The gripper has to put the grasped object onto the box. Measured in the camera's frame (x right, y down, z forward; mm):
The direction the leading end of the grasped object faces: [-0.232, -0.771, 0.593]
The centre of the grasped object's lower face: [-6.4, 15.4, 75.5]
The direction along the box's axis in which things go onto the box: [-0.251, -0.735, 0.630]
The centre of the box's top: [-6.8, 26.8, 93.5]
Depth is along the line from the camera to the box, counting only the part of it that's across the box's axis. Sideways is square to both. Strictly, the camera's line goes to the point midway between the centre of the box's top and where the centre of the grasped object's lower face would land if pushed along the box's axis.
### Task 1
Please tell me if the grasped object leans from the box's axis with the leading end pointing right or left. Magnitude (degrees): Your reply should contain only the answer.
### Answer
Right, 1°

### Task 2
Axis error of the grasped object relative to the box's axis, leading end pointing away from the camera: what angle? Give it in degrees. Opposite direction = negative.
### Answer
-3

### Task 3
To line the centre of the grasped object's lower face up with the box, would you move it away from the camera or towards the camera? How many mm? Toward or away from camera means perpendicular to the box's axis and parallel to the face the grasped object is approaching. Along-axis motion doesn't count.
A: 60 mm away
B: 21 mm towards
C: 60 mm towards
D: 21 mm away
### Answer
D
